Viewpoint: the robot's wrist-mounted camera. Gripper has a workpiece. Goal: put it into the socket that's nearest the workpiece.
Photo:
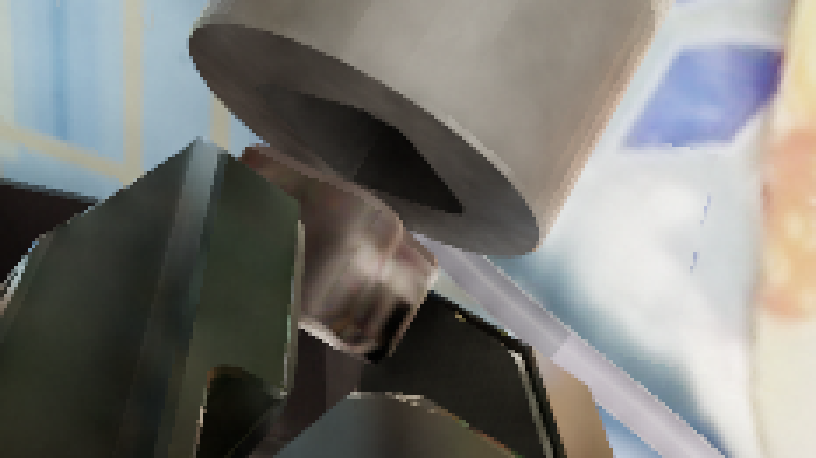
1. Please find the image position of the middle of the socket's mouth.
[361, 150]
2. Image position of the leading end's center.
[348, 203]
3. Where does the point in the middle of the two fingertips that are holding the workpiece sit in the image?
[309, 229]
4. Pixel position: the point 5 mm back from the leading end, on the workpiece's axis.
[321, 245]
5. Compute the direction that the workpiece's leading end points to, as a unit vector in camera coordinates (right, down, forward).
[0.51, -0.84, 0.19]
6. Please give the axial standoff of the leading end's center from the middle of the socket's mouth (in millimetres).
4.7 mm
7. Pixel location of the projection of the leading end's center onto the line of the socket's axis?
[337, 190]
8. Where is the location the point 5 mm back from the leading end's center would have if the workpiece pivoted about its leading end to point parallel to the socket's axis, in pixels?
[322, 245]
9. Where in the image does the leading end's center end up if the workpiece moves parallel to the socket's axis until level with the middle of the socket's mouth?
[371, 164]
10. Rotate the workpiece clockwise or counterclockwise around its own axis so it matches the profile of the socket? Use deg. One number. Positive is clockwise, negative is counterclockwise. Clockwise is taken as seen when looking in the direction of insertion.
-6
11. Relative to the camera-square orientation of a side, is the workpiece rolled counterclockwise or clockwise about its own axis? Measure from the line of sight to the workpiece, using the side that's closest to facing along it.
counterclockwise
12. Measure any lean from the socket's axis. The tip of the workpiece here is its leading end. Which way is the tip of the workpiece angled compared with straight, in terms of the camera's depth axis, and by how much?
Toward the camera, 4°
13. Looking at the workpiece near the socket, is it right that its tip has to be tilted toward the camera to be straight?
No
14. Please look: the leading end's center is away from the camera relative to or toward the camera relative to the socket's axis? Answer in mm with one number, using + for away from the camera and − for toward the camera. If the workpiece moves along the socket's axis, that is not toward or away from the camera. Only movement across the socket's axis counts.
2.4
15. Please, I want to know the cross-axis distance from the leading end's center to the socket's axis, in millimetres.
2.8 mm
